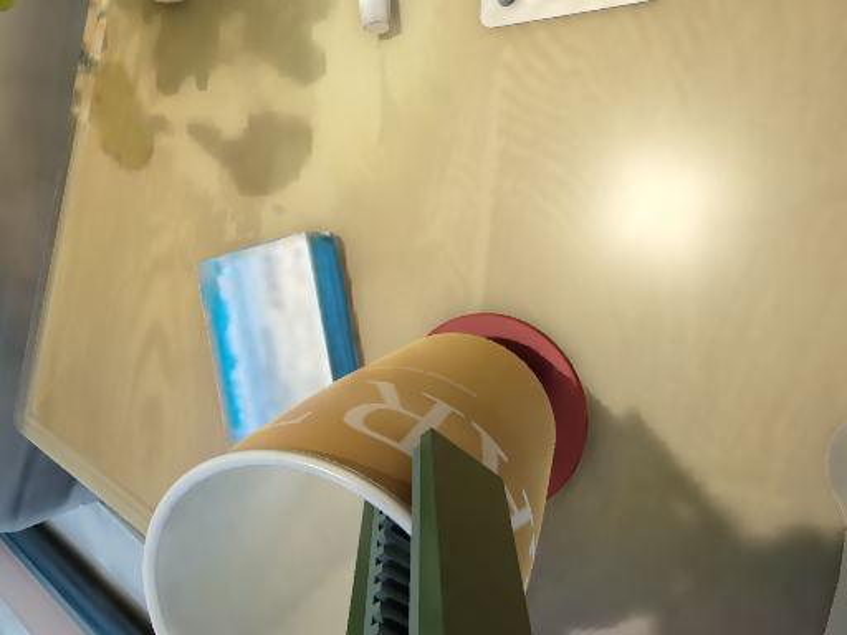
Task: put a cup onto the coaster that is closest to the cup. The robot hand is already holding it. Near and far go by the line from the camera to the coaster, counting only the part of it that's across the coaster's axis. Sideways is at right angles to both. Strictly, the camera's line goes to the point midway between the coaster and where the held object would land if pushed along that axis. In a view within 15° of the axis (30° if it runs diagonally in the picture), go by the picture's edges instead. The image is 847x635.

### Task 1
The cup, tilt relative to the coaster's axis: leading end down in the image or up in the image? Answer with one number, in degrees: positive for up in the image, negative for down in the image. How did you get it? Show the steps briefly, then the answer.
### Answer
Leading end at [462, 420]
50 mm back along its center line: [420, 477]
If it were straight, that would be at [401, 451]
The difference has a component of 31.8 px down in the image
At about 3.02 px/mm, that's 31.8 / 3.02 = 10.5 mm
Its rear end leans asin(10.5 / 50) = 12° that way, so its leading end points up in the image
So: +12
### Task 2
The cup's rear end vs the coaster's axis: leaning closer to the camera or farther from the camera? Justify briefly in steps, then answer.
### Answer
Leading end at [462, 420]
50 mm back along its center line: [420, 477]
If it were straight, that would be at [401, 451]
The difference has a component of 3.8 px closer to the camera
At about 2.49 px/mm, that's 3.8 / 2.49 = 1.5 mm
Its rear end leans asin(1.5 / 50) = 2° that way, so its leading end points farther from the camera
So: closer
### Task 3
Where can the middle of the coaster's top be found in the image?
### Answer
[484, 414]
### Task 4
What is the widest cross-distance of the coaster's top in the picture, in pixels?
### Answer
206 px
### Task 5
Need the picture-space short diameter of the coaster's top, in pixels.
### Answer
182 px
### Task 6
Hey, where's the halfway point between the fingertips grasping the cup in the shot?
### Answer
[435, 480]
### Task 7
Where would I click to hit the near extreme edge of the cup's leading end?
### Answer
[540, 380]
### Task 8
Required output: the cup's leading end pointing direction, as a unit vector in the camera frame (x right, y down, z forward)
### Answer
[0.34, -0.23, 0.91]
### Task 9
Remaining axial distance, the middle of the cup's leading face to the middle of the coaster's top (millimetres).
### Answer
20.2 mm
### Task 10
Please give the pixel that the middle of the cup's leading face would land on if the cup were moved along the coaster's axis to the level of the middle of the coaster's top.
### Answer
[482, 410]
